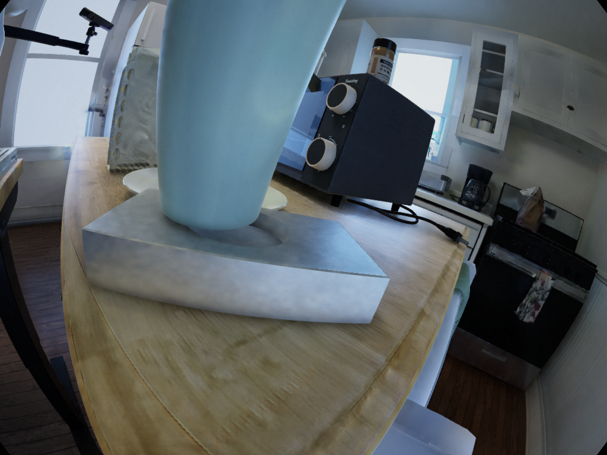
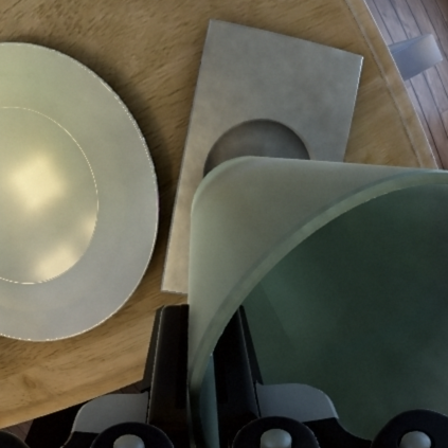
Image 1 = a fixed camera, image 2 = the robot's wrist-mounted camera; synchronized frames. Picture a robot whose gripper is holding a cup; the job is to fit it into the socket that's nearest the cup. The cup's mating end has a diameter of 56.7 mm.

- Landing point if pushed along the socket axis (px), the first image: (208, 214)
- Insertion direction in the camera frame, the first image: [-0.24, 0.92, 0.30]
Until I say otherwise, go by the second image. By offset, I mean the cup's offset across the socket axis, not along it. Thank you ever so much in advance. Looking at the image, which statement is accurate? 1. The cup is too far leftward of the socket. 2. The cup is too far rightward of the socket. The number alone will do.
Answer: 1
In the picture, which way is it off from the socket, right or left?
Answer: left
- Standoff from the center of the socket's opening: 4.4 mm
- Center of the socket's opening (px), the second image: (261, 177)
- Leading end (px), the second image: (246, 211)
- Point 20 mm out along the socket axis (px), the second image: (270, 185)
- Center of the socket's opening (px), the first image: (238, 222)
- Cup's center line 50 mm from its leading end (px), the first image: (224, 113)
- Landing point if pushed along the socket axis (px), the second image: (245, 209)
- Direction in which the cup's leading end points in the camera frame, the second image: [-0.22, -0.16, 0.96]
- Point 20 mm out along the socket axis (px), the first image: (244, 186)
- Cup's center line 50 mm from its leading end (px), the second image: (280, 248)
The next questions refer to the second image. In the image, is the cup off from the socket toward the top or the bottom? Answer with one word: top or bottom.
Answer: bottom
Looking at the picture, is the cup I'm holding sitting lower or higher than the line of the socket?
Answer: lower
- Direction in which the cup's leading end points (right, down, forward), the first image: [-0.24, 0.88, 0.40]
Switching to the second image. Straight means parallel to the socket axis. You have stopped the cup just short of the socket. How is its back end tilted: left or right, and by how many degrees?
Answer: Right, 6°
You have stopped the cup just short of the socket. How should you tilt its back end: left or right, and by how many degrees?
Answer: Left, 6°
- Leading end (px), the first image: (209, 207)
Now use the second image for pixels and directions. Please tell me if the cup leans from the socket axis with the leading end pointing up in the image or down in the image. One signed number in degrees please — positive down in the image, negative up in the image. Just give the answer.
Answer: -2
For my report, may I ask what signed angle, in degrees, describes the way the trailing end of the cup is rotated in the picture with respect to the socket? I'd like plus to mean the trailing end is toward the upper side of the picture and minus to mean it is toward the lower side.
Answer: -2°
